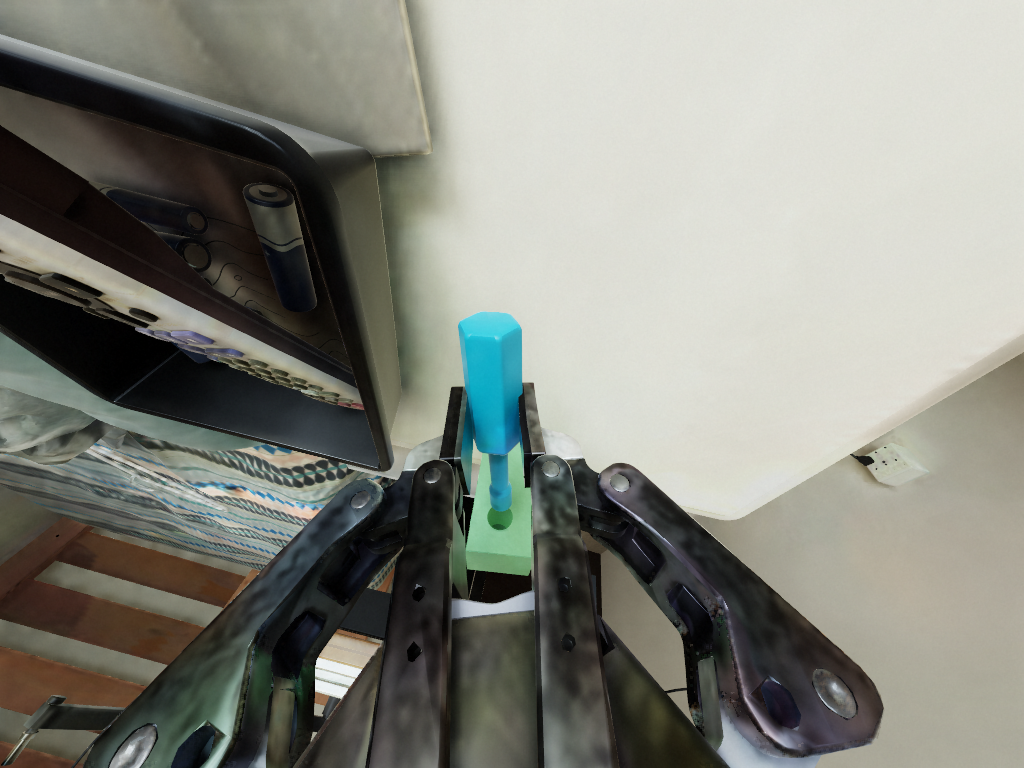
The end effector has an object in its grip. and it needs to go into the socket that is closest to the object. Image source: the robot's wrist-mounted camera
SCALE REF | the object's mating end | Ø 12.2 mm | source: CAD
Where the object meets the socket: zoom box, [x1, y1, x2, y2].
[460, 450, 570, 560]
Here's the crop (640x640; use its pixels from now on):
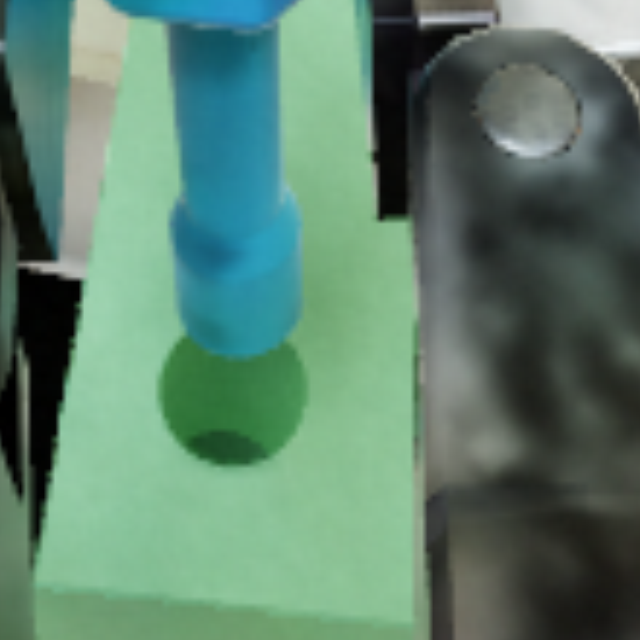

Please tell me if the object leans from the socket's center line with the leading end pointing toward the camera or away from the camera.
toward

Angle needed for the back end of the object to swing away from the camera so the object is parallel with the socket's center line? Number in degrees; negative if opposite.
-6

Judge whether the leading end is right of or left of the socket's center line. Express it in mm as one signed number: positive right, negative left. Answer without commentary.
-0.3

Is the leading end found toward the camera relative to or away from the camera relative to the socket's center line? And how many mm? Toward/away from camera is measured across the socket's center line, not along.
away, 1.6 mm

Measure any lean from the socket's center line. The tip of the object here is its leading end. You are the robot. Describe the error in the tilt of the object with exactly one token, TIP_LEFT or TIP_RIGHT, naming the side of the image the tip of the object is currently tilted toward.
TIP_RIGHT

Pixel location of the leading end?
(240, 300)

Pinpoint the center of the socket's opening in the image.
(233, 389)

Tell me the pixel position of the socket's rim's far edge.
(241, 315)

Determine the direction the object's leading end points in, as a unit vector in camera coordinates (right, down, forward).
[0.01, 0.79, 0.61]

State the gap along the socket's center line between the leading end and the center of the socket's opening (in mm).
16.4 mm

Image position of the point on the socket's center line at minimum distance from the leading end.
(241, 317)

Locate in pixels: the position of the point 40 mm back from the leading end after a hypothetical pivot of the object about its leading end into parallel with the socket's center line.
(266, 72)

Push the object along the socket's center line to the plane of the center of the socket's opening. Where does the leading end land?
(232, 372)
